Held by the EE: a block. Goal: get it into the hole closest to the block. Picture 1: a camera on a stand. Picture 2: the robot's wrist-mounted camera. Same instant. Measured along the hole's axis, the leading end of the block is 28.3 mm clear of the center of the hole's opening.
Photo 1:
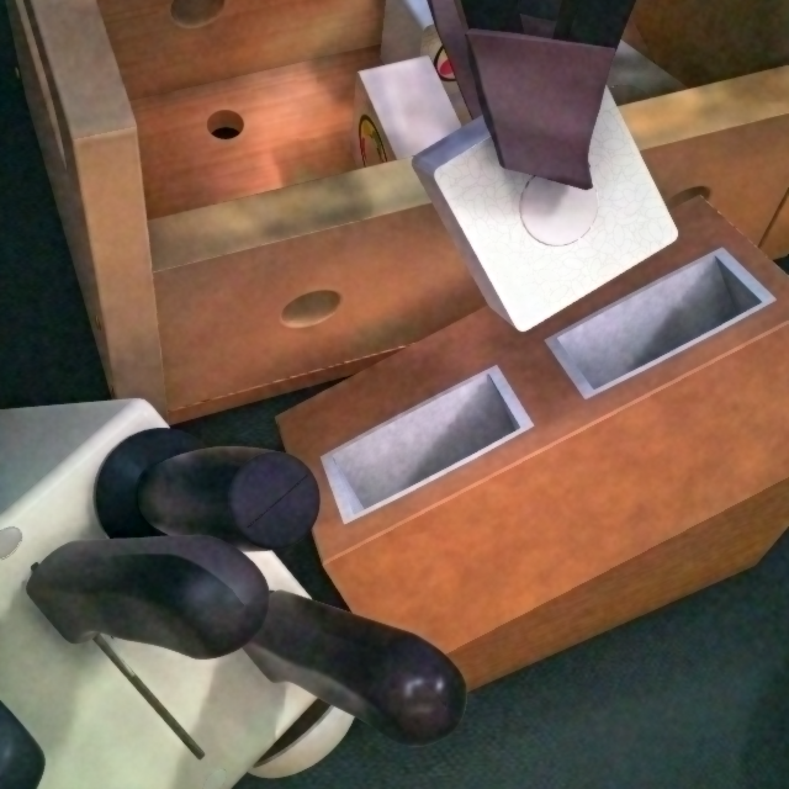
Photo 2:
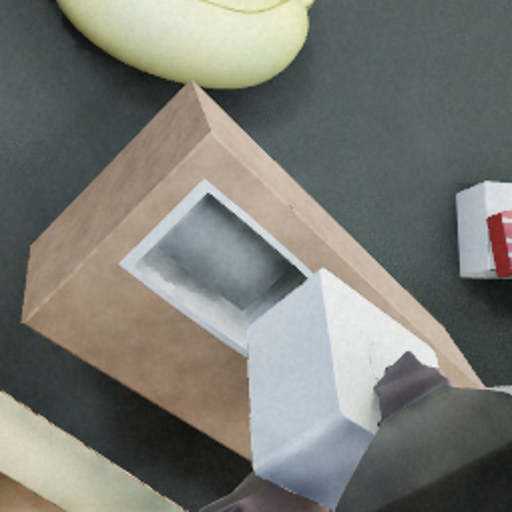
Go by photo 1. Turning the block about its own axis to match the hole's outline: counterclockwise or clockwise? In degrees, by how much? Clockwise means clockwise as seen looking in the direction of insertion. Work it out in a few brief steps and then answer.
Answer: Across its leading end, its midline runs from (505, 323) to (661, 229)
Matched to the hole, that would run from (504, 321) to (663, 230)
So it's rolled about 4° counterclockwise
Answer: clockwise, 4 degrees

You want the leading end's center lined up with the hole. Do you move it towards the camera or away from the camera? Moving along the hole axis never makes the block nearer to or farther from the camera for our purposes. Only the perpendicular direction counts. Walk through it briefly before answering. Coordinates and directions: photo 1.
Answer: Photo 1: leading end at (583, 276), hole at (656, 320)
Photo 2: leading end at (344, 337), hole at (234, 281)
Let g be the gap along the axis, d the offset away from photo 1's camera, and s the offset to the right in photo 1
s ≈ -10.5 mm
In photo 1 it looks 13.9 mm out along the axis: 0.82 g + 0.57 d + 0.01 s = 13.9
In photo 2 it looks 18.9 mm across the axis (right is positive): -0.94 d - 0.35 s = 18.9
Solving: g = 28.3 mm, d = -16.2 mm
Answer: away

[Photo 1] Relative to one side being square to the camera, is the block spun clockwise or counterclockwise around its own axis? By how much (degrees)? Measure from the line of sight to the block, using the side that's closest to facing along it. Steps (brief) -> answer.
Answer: Across its leading end, its midline runs from (505, 323) to (661, 229)
Square to the camera, that would run from (502, 318) to (666, 232)
So it's rolled about 11° counterclockwise
Answer: counterclockwise, 11 degrees

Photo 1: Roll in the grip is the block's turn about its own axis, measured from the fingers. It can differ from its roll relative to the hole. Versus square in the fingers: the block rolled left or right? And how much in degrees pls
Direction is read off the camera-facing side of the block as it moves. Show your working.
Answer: Across its leading end, its midline runs from (505, 323) to (661, 229)
Square in the fingers, that would run from (502, 319) to (665, 231)
So it's rolled about 9° right
Answer: right, 9 degrees

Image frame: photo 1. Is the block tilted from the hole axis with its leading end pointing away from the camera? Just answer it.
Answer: no

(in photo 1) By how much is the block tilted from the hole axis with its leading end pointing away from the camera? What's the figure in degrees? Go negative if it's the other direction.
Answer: -13

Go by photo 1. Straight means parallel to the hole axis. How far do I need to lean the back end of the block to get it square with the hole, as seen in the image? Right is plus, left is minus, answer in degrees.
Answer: 5°

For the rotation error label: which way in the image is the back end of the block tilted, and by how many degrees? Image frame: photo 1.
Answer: Left, 5°
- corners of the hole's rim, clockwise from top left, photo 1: (556, 336), (714, 254), (763, 303), (594, 391)
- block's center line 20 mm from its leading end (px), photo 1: (539, 191)
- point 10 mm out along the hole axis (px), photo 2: (241, 303)
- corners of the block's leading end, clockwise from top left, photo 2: (246, 323), (320, 264), (434, 349), (364, 396)
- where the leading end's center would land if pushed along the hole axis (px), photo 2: (313, 273)
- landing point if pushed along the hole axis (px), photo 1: (627, 378)
